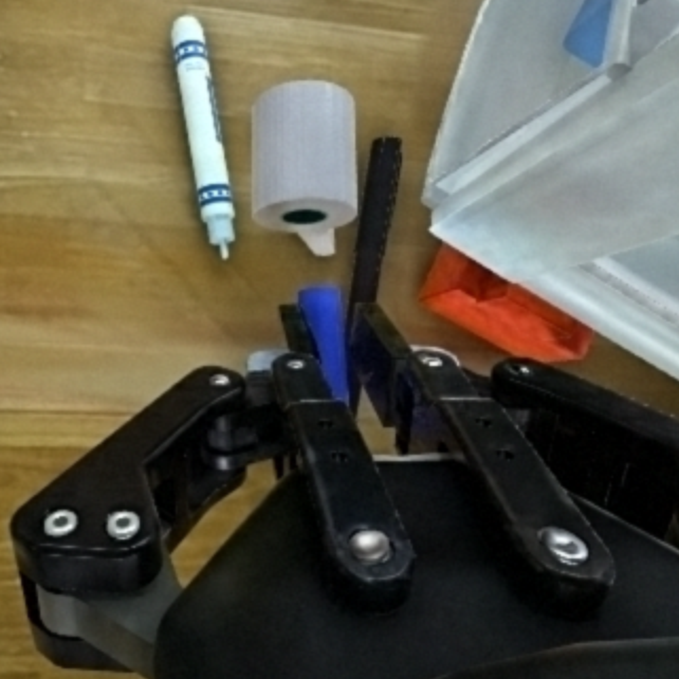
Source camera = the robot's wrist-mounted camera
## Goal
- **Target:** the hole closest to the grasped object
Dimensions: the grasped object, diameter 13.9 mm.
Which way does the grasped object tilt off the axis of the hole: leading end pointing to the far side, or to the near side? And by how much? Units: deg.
far side, 1°
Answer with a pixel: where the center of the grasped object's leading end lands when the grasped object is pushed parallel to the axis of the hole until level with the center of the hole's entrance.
[316, 210]
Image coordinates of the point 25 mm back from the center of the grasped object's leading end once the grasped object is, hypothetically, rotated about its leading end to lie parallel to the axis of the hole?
[319, 368]
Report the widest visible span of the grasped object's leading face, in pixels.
43 px
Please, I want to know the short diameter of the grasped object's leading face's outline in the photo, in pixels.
8 px
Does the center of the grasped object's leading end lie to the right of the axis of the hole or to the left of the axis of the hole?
right
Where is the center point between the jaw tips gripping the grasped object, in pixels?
[322, 330]
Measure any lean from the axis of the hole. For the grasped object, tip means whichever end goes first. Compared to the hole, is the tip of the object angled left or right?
Left.
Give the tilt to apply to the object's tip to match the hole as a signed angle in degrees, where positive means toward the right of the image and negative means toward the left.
+3°
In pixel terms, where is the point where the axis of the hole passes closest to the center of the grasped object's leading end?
[305, 294]
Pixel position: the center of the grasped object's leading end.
[318, 290]
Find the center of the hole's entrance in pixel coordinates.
[304, 217]
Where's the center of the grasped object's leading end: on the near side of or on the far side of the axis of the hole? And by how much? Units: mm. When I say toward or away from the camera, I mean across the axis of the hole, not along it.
Unclear from this view: somewhere between 8.0 mm to the near side and 2.0 mm to the far side. I'd look again from closer, or from another side.
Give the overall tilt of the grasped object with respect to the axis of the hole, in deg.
3°
